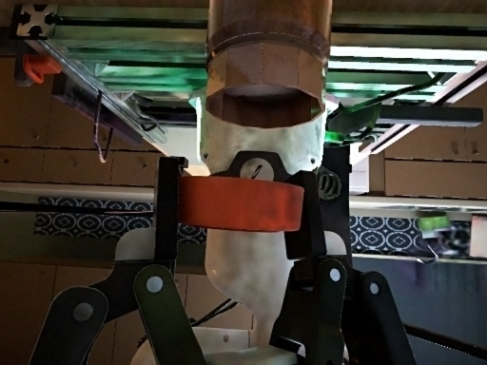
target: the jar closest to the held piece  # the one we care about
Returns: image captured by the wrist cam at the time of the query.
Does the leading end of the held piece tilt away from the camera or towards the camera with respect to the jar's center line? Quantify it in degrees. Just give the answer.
Towards, 2°

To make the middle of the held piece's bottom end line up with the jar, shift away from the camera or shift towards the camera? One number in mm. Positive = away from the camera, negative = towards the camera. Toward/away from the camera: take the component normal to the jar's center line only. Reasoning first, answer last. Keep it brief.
Leading end at (237, 185), jar at (263, 110)
Gap along the axis ≈ 31.5 mm
Pushed straight on, it lands at (241, 115)
Its miss has a component of 6.1 px away from the camera
Scale that way ≈ 0.85 px/mm
Offset = 6.1 / 0.85 = 7.2 mm
Answer: -7.2

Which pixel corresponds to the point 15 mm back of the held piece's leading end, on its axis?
(234, 219)

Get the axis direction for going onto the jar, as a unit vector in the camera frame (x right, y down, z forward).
[0.05, -0.99, 0.13]

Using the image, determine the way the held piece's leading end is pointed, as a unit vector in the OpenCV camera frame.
[0.07, -0.99, 0.10]
